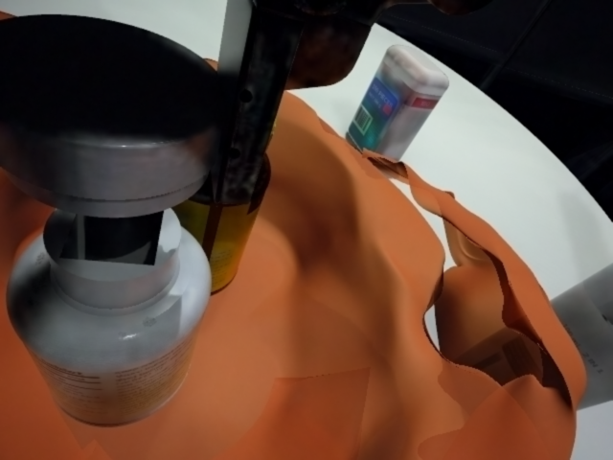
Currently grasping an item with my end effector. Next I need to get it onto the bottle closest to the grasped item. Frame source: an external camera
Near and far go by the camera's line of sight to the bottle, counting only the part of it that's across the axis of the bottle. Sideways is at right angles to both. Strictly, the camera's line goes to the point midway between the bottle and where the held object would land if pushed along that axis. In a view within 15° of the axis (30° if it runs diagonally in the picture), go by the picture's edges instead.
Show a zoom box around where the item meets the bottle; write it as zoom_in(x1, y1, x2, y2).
zoom_in(0, 10, 380, 390)
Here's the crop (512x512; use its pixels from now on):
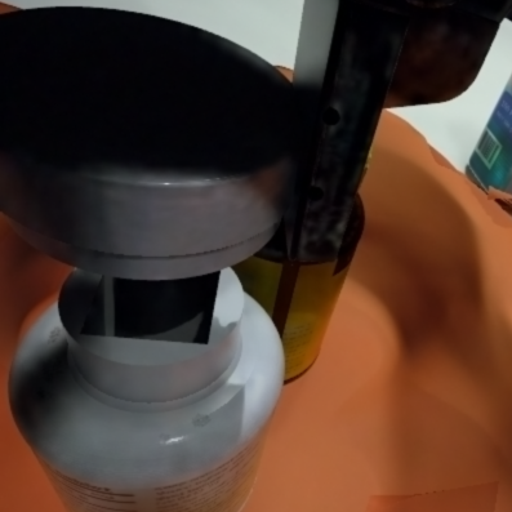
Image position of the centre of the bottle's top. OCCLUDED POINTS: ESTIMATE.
[158, 296]
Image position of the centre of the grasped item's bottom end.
[157, 188]
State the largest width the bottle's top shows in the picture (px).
187 px
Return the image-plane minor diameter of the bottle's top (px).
127 px
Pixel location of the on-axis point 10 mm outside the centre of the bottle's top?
[156, 261]
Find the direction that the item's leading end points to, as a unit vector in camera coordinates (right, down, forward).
[-0.32, 0.63, 0.70]
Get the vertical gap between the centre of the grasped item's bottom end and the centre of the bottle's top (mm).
30.5 mm
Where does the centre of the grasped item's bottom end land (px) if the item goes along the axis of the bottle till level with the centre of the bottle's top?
[163, 312]
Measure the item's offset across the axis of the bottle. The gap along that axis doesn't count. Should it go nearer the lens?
No
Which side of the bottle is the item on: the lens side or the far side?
the lens side
